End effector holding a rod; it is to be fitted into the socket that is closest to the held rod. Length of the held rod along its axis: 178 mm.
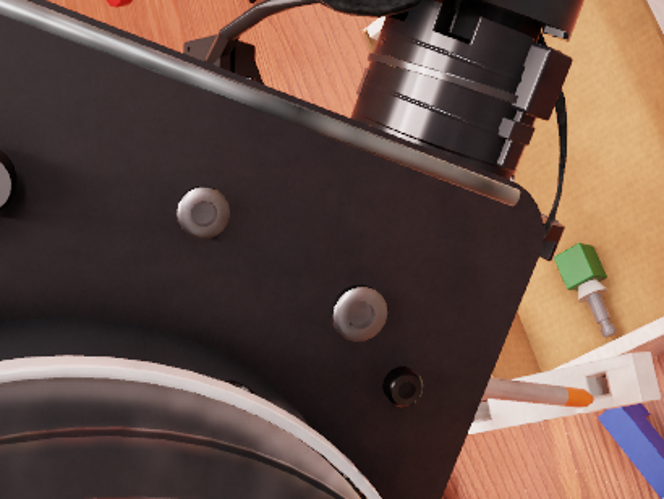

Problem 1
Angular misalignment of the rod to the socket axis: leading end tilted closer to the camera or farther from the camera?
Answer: closer
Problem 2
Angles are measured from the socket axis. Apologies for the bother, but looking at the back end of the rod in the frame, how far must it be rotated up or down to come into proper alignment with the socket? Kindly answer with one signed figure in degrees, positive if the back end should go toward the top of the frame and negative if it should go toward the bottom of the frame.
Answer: -6°
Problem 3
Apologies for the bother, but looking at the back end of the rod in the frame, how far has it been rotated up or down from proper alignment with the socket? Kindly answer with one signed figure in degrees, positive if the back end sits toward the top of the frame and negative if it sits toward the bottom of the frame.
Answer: +6°
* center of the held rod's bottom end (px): [590, 399]
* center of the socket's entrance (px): [597, 385]
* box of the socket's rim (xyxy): [585, 372, 610, 398]
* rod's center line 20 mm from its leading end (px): [547, 394]
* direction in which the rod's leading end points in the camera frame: [0.71, 0.14, 0.69]
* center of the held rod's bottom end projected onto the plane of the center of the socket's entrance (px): [597, 398]
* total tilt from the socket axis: 10°
